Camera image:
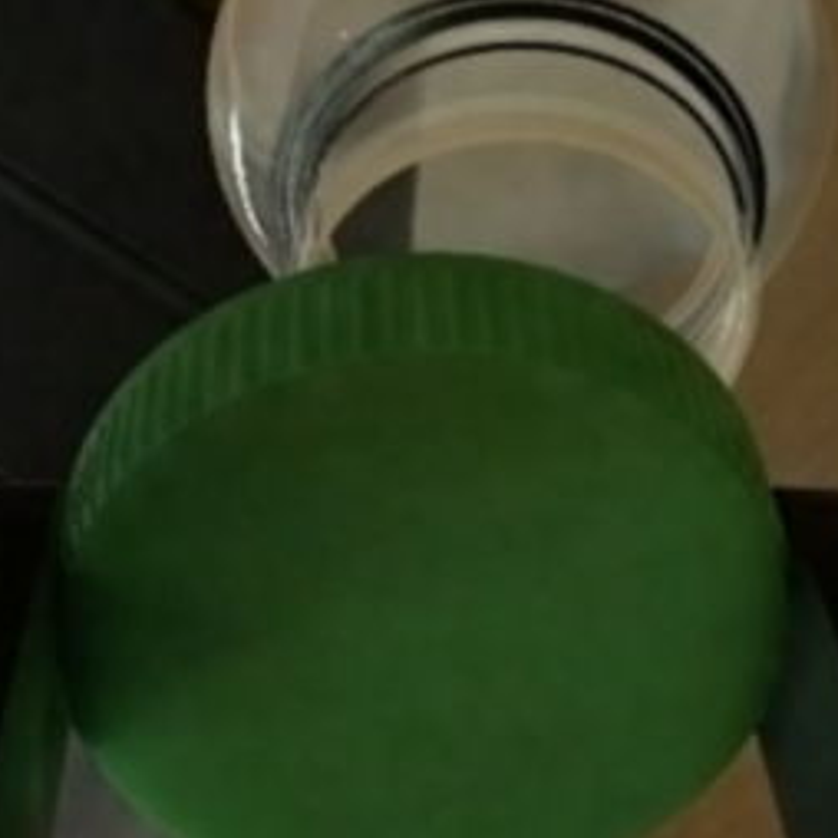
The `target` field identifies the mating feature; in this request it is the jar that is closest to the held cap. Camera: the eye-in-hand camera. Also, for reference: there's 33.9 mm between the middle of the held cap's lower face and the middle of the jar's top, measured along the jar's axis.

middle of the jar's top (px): x=521, y=326
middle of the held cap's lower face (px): x=420, y=554
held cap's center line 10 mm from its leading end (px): x=425, y=641
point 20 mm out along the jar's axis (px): x=523, y=460
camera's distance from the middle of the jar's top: 16.3 cm
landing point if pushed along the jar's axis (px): x=436, y=309
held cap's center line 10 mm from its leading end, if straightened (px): x=414, y=648
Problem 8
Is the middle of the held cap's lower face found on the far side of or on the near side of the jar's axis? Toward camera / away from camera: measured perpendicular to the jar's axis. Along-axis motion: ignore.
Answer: near side
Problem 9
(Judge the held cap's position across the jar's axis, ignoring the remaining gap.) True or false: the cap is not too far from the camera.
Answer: True
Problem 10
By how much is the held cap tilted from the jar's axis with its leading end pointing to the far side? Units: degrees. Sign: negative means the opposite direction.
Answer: +5
